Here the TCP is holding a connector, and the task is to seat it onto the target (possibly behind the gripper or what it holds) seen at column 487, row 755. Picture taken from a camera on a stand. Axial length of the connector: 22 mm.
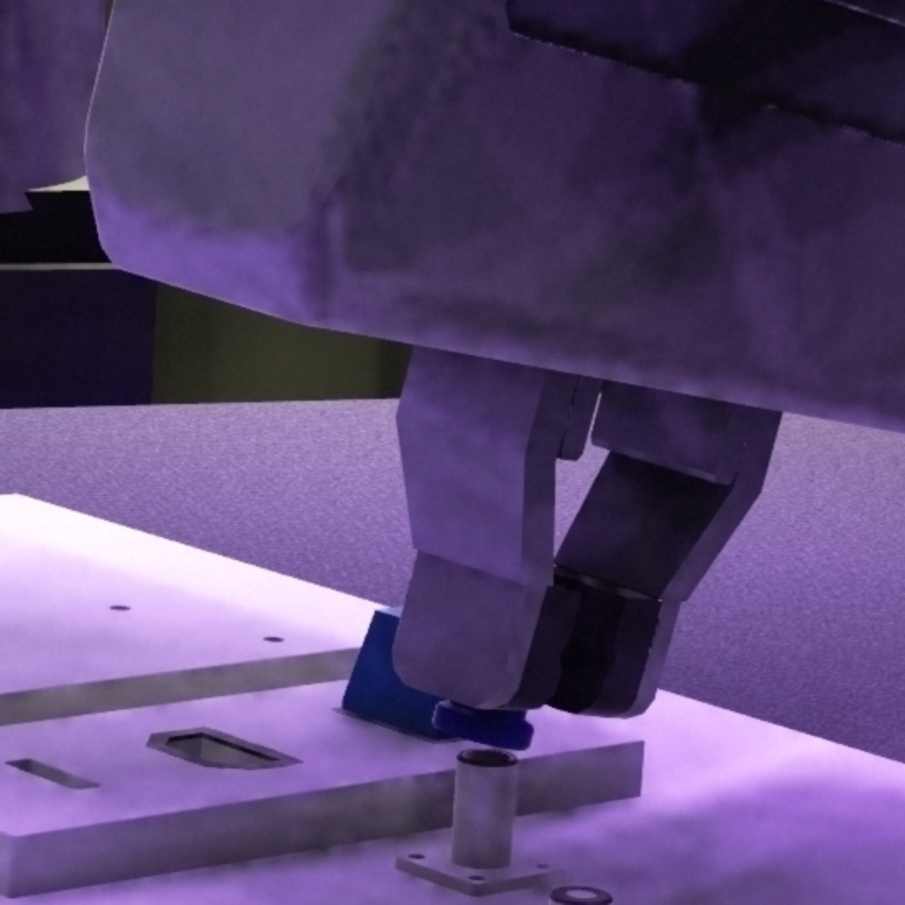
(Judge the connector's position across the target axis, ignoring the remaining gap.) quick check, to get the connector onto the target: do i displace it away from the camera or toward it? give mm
away from the camera, 1.7 mm
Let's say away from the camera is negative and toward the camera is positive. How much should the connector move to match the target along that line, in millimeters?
-1.7 mm
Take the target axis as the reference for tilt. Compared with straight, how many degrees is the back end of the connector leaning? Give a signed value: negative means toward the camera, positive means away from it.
+7°
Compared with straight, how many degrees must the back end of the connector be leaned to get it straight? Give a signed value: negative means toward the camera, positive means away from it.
-7°
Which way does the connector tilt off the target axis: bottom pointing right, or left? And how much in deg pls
Left, 10°
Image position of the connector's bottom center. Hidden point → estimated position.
(480, 737)
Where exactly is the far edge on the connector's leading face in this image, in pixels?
(479, 731)
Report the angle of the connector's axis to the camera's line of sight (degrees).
83°
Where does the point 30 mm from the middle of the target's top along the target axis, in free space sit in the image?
(501, 540)
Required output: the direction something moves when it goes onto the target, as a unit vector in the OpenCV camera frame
[-0.06, 0.98, 0.21]
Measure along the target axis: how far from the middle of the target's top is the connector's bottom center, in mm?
2.9 mm
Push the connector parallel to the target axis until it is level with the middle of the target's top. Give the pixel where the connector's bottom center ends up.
(478, 758)
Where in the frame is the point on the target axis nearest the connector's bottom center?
(488, 735)
